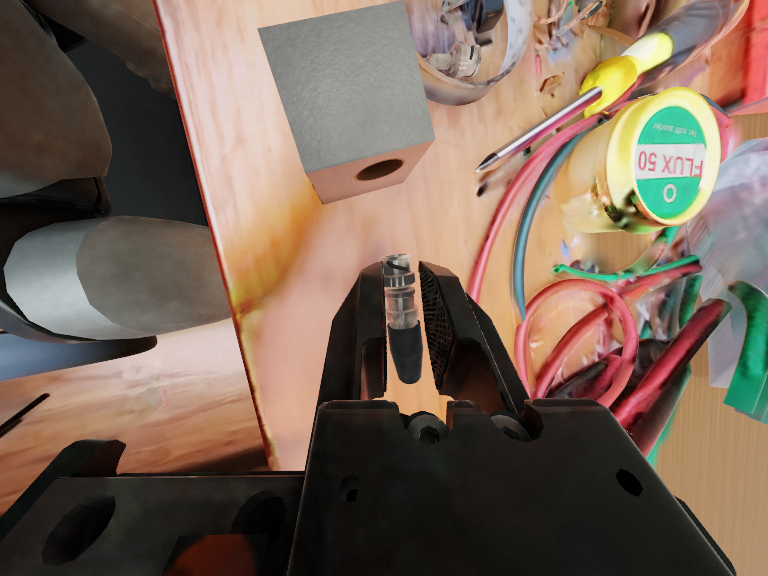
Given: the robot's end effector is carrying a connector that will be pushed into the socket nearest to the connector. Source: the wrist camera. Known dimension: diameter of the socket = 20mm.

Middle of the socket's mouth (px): (379, 170)
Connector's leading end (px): (395, 255)
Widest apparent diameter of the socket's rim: 49 px
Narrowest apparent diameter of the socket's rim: 15 px
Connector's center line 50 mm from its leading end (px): (408, 361)
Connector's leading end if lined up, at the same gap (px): (402, 253)

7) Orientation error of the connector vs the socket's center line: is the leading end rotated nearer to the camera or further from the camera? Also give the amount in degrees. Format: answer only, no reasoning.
Nearer, 1°

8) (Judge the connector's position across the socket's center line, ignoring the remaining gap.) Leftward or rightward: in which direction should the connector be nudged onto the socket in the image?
Rightward

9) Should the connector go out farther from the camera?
Yes

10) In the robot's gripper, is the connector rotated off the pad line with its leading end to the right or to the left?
Left

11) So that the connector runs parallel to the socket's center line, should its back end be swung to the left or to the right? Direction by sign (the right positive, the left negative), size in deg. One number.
9

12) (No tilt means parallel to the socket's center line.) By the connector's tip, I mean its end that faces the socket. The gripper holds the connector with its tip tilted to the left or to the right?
The tip is tilted to the right.
